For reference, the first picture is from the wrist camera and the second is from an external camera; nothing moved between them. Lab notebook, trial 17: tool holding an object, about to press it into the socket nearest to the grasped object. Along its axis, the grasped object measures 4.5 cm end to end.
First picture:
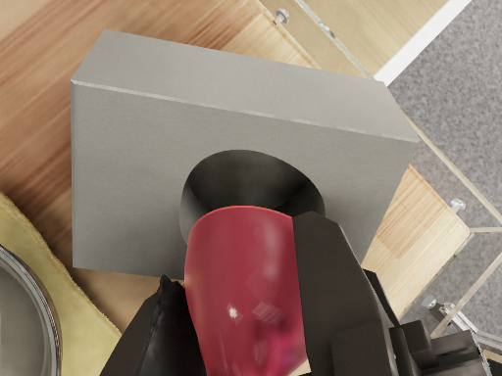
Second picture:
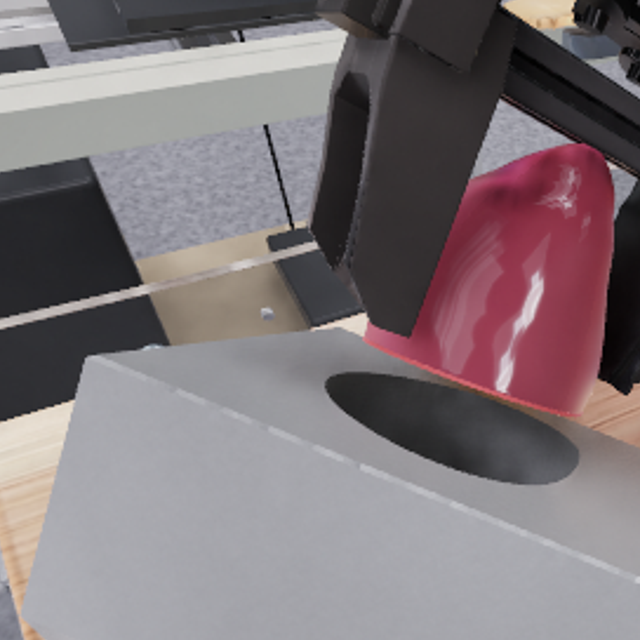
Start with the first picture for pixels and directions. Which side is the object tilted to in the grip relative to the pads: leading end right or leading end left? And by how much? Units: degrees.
0°
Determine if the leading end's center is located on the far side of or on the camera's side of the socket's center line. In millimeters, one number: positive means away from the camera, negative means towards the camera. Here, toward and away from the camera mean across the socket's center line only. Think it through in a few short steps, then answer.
The first picture: leading end at (250, 253), socket at (248, 214)
The second picture: leading end at (481, 380), socket at (463, 425)
Let g be the gap along the axis, d the offset away from the first picture's camera, and s the offset to the right in the first picture
s ≈ 0.0 mm
In the first picture it looks 11.6 mm out along the axis: 0.63 g + 0.78 d = 11.6
In the second picture it looks 8.5 mm out along the axis: 0.96 g + 0.28 d + 0.01 s = 8.5
Solving: g = 5.9 mm, d = 10.1 mm
Final answer: 10.1
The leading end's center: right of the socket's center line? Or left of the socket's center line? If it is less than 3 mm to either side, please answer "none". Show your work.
Leading end at (250, 253), socket at (248, 214)
Gap along the axis ≈ 5.8 mm
Pushed straight in, it lands at (249, 240)
Its miss has a component of 0.0 px right
Scale that way ≈ 3.33 px/mm
Offset = 0.0 / 3.33 = 0.0 mm
Final answer: none
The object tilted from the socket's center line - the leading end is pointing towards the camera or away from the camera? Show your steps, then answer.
If it were straight, the object would be seen about 44° from end-on
It's seen about 53° from end-on
Its tail end leans 53 - 44 = 9° away from the camera, so its leading end points towards the camera
Final answer: Towards
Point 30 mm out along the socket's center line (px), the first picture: (252, 291)
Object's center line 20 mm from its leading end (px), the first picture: (252, 313)
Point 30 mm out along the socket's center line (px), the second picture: (522, 255)
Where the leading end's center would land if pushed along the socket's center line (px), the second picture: (470, 410)
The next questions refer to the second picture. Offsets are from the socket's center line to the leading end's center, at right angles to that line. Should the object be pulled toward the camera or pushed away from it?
pulled
